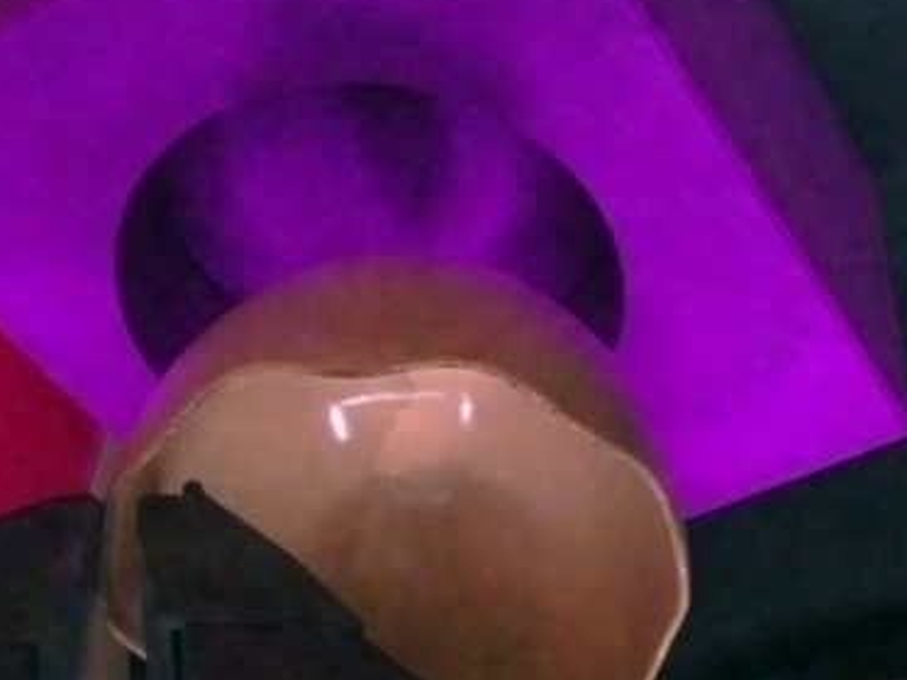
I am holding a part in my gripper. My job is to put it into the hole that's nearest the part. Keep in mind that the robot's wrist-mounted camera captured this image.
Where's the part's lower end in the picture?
[418, 361]
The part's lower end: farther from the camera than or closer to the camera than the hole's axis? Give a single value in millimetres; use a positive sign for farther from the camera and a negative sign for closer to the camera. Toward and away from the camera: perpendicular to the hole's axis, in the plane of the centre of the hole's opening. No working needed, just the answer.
4
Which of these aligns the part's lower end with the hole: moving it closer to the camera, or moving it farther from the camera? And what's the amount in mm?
Closer, 4 mm
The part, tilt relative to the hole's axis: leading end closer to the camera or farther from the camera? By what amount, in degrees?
Farther, 5°
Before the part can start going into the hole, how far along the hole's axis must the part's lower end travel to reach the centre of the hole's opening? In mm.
2 mm
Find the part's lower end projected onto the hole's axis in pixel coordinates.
[365, 317]
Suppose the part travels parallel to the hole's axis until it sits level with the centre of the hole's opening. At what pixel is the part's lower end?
[420, 345]
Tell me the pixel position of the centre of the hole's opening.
[368, 301]
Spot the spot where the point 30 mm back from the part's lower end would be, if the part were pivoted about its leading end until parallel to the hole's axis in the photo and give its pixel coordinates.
[388, 623]
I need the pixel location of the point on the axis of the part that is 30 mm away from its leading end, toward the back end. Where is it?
[389, 602]
